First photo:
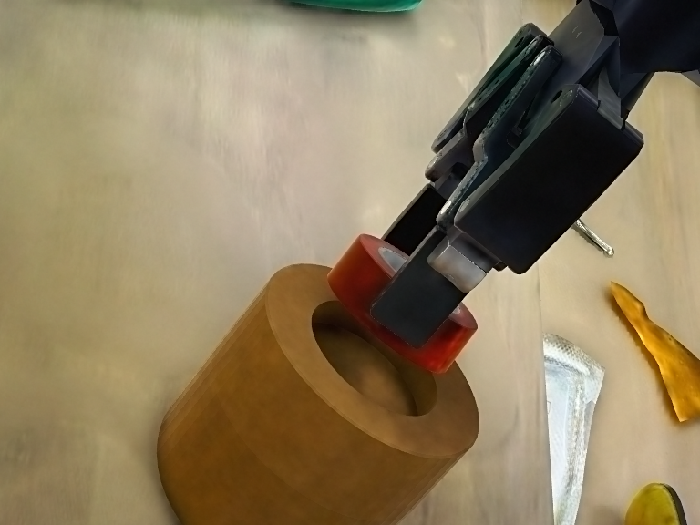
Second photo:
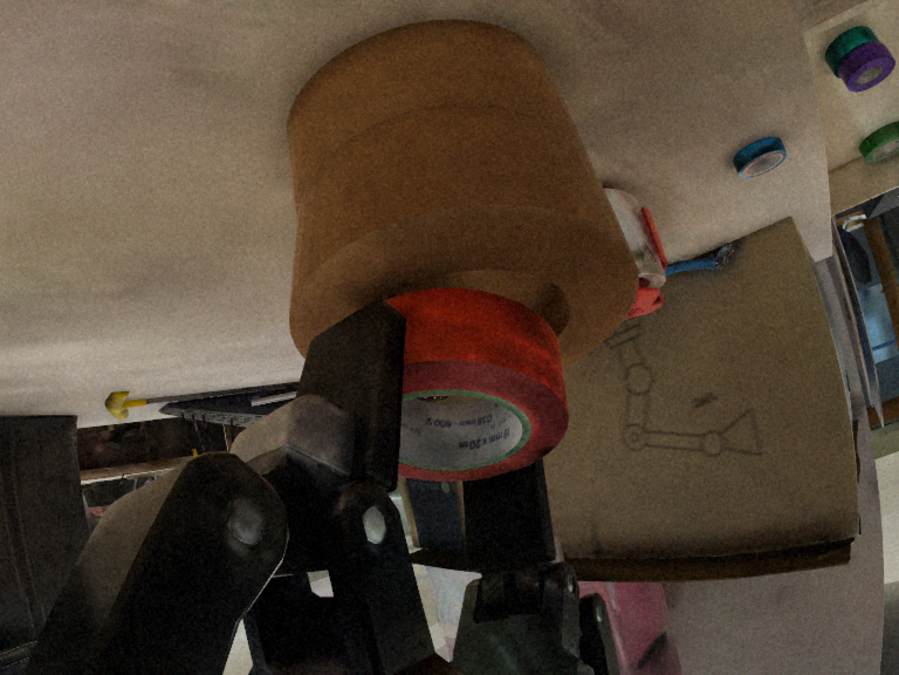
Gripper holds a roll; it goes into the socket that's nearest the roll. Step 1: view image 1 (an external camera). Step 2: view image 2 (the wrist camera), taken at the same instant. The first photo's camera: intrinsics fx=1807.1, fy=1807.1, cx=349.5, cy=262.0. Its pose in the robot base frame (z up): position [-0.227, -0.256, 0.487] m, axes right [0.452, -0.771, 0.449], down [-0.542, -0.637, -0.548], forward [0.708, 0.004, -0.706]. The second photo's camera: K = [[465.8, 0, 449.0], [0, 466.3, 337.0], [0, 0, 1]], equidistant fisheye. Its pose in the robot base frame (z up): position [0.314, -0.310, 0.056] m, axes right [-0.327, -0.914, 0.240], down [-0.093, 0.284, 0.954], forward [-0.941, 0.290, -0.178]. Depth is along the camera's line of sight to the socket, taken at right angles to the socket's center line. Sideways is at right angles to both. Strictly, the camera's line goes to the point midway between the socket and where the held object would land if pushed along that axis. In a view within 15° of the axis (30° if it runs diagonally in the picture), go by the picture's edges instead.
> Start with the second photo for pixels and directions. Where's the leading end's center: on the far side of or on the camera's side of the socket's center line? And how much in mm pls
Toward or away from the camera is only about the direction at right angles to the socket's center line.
camera's side, 3.0 mm
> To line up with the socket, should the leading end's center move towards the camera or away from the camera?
away
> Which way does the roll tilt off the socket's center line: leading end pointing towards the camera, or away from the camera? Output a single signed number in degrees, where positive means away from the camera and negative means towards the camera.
14
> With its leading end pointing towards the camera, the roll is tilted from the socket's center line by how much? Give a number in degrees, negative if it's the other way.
-14
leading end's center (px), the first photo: [386, 323]
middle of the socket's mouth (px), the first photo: [375, 356]
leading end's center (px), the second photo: [450, 366]
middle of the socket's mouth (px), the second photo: [469, 331]
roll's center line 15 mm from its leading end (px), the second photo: [451, 419]
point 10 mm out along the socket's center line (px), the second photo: [474, 367]
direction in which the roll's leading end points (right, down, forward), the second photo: [-0.01, -0.75, 0.66]
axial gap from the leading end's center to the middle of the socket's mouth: 10.2 mm
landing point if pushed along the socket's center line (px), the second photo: [445, 329]
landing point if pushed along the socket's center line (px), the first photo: [369, 343]
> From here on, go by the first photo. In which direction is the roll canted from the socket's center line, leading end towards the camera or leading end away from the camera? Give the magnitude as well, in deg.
towards, 15°
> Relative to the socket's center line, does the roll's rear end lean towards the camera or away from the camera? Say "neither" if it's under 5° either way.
away
